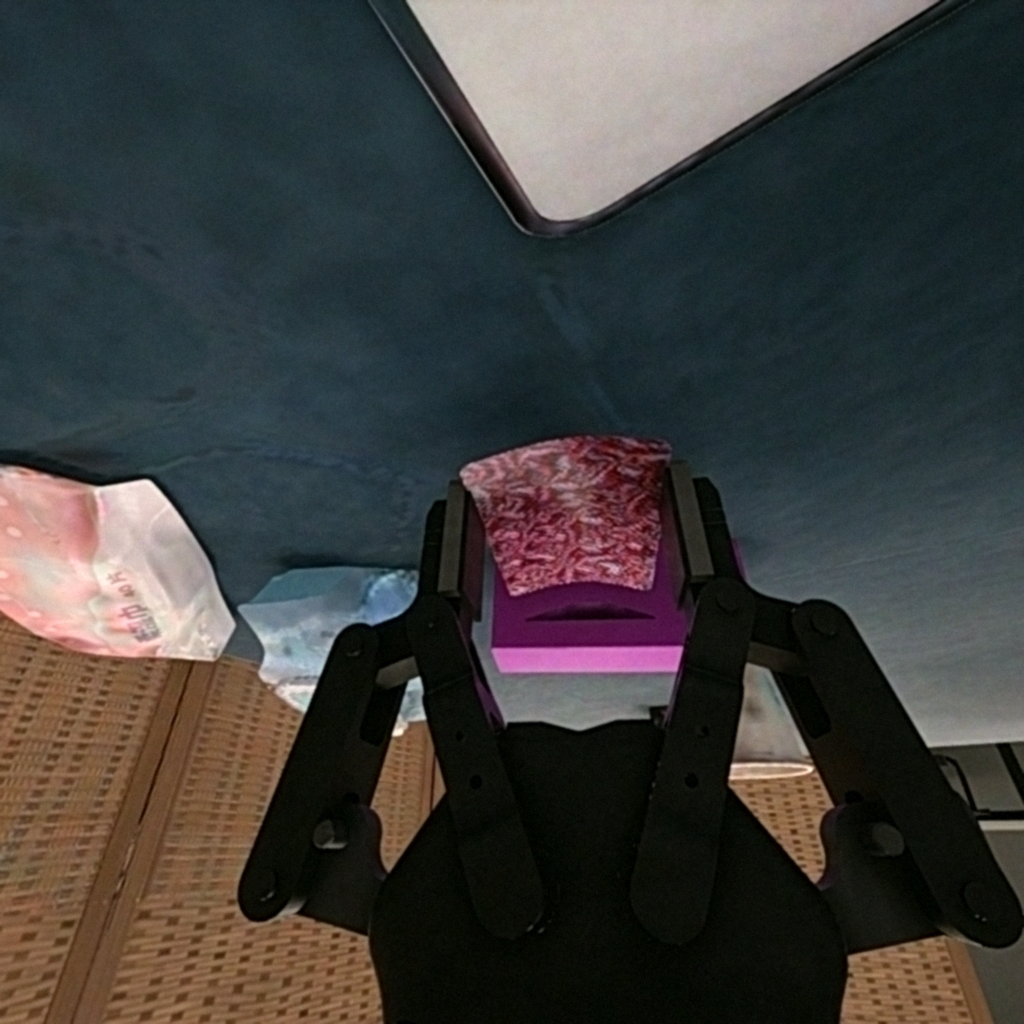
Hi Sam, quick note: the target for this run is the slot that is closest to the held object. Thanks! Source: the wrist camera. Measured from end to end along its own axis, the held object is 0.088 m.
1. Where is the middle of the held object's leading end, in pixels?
[579, 587]
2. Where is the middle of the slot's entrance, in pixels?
[588, 610]
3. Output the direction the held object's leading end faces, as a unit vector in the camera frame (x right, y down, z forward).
[0.16, 0.54, 0.82]
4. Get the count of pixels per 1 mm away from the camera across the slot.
2.1
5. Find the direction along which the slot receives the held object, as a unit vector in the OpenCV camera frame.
[0.10, 0.54, 0.83]
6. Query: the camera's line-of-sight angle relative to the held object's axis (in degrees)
25
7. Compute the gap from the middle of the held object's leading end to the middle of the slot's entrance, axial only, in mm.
30.9
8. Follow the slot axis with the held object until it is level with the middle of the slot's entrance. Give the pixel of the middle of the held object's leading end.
[579, 615]
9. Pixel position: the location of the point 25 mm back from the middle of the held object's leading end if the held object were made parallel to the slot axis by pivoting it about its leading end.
[580, 558]
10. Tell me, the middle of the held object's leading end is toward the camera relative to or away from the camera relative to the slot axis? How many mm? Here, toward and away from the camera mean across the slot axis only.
2.6 mm toward
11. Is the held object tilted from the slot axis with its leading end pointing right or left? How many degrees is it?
4 degrees right
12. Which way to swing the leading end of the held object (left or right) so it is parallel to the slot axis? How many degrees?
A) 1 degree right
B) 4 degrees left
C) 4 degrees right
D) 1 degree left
B
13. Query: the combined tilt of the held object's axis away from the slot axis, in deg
4
